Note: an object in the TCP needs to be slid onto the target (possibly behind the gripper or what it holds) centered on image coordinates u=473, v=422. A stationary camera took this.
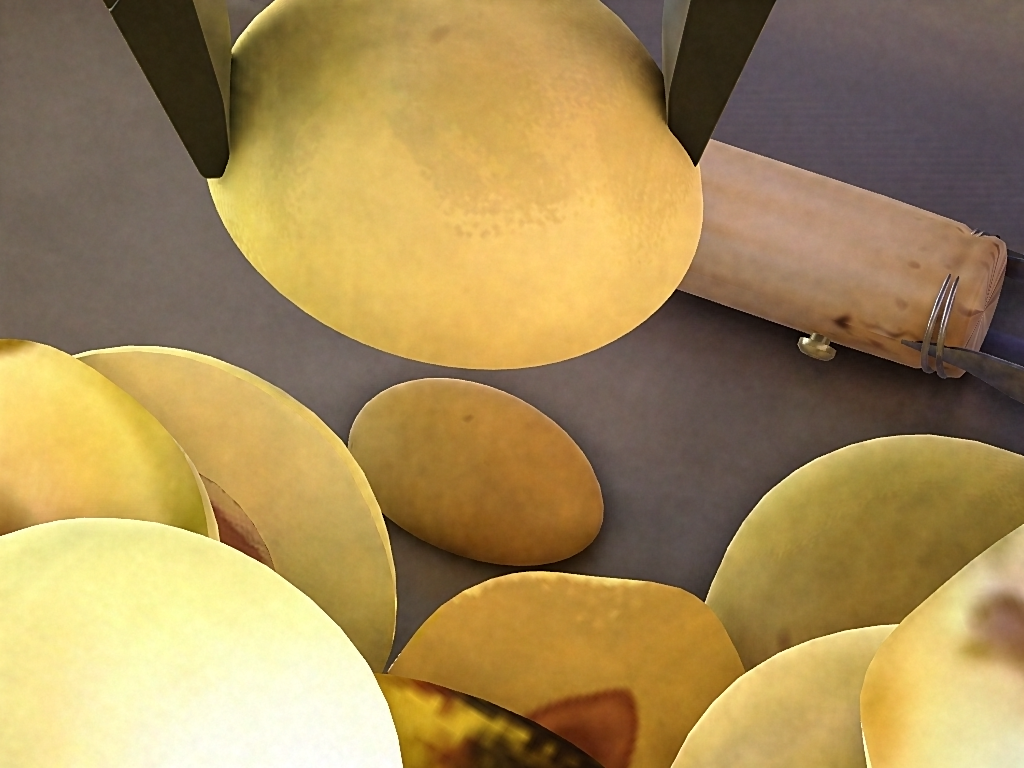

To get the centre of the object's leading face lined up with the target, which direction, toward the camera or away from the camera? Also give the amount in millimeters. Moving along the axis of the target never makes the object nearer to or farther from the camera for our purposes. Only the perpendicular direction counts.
0.0 mm

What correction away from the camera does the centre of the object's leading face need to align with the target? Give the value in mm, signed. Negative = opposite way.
0.0

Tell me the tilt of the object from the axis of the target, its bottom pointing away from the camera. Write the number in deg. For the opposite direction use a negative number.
11

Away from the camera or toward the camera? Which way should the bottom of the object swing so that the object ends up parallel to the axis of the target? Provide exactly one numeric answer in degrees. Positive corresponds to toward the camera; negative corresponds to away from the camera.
11
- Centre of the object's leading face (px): (451, 177)
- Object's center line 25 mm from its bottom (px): (452, 63)
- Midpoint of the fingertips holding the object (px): (451, 151)
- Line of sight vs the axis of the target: 43 degrees
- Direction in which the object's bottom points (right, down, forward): [-0.02, 0.54, 0.84]
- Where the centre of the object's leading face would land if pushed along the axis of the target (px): (447, 422)
